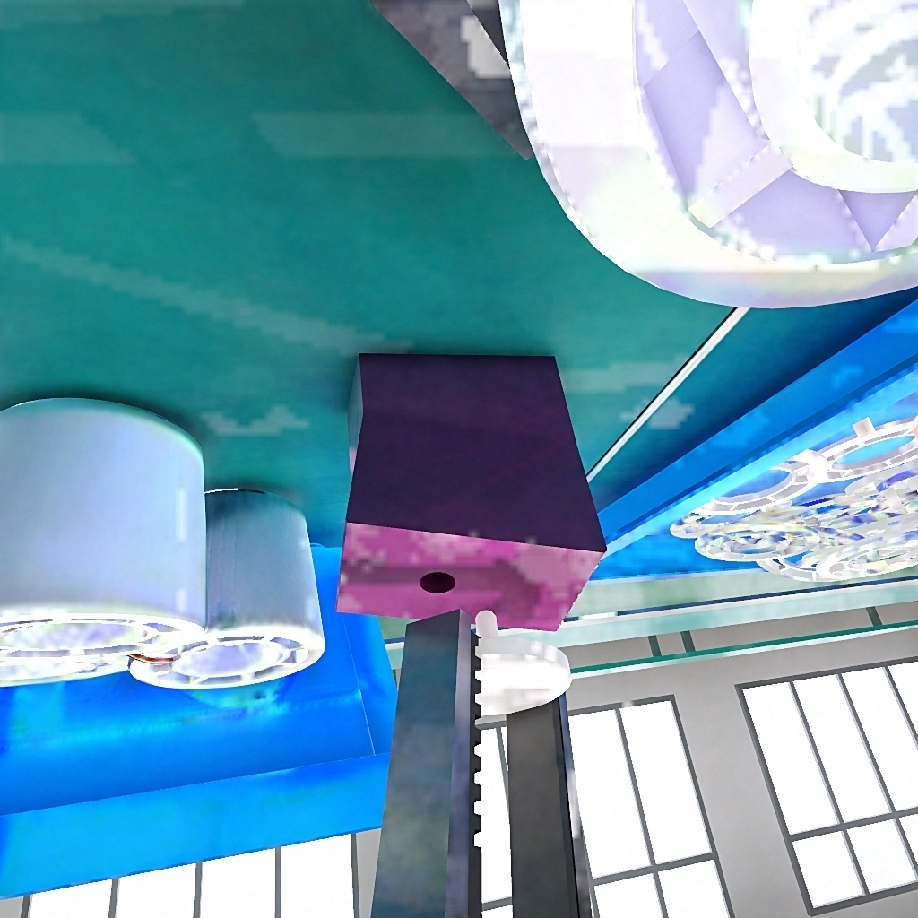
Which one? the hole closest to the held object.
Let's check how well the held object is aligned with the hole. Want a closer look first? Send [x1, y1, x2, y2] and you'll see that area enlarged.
[350, 540, 540, 730]
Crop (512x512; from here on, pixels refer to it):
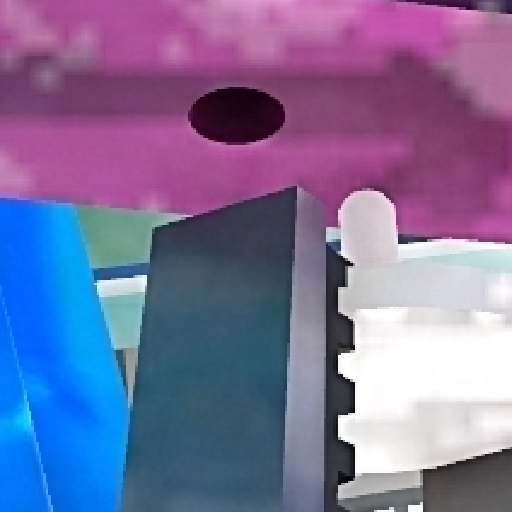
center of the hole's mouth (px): (237, 116)
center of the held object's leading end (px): (365, 199)
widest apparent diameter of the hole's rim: 97 px
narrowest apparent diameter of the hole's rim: 57 px
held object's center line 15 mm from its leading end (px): (381, 382)
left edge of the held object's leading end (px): (337, 200)
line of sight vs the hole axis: 55 deg
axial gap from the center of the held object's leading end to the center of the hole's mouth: 0.9 mm
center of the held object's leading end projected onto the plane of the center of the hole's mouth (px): (365, 189)

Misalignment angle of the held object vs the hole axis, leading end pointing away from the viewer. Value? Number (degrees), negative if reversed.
-5

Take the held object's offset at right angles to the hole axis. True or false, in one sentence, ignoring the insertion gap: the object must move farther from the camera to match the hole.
False, it must not move farther from the camera.

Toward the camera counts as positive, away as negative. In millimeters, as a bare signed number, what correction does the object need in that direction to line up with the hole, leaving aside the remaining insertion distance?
10.9

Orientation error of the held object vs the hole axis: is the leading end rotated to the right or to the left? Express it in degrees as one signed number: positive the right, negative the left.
-1
